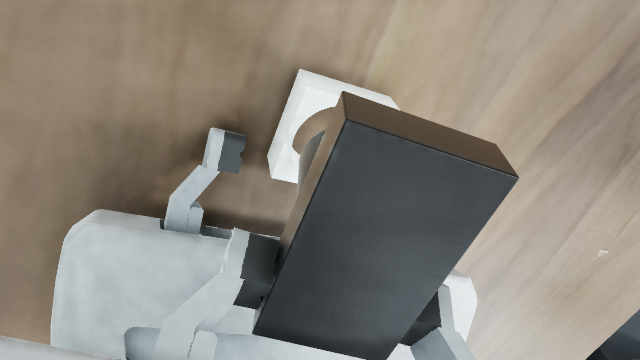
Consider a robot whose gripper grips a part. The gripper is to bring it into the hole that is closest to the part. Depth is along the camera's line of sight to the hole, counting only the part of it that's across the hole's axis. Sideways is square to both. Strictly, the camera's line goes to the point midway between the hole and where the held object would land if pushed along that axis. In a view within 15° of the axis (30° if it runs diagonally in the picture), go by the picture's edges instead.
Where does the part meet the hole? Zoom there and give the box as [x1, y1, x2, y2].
[210, 0, 540, 330]
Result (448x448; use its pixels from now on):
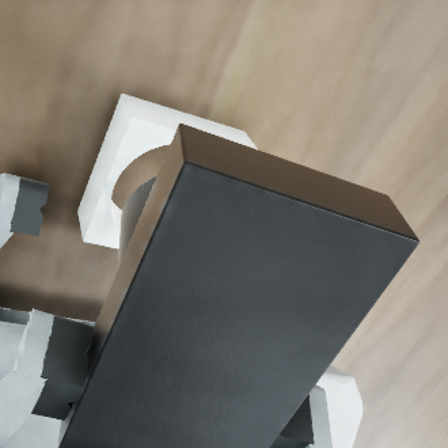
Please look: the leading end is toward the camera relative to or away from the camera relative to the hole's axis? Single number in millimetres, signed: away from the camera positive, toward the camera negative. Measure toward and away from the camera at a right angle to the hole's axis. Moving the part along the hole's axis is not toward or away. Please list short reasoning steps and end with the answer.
Leading end at (180, 224), hole at (171, 199)
Gap along the axis ≈ 22.1 mm
Pushed straight in, it lands at (165, 187)
Its miss has a component of 13.9 px toward the camera
Scale that way ≈ 2.52 px/mm
Offset = 13.9 / 2.52 = 5.5 mm
Final answer: -5.5
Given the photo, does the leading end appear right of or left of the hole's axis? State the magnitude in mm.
left, 0.5 mm
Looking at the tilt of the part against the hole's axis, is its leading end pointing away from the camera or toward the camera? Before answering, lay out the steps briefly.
Leading end at (180, 224)
50 mm back along its center line: (191, 336)
If it were straight, that would be at (228, 340)
The difference has a component of 14.9 px toward the camera
At about 2.94 px/mm, that's 14.9 / 2.94 = 5.1 mm
Its rear end leans asin(5.1 / 50) = 6° that way, so its leading end points away from the camera
Final answer: away
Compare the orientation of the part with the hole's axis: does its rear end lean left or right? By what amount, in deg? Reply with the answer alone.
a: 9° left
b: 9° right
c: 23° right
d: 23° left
a
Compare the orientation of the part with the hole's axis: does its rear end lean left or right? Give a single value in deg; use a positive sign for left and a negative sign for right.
9
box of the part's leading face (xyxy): [120, 170, 240, 272]
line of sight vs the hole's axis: 34°
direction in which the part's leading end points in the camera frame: [-0.01, -0.55, 0.83]
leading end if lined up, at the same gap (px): (187, 236)
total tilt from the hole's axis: 11°
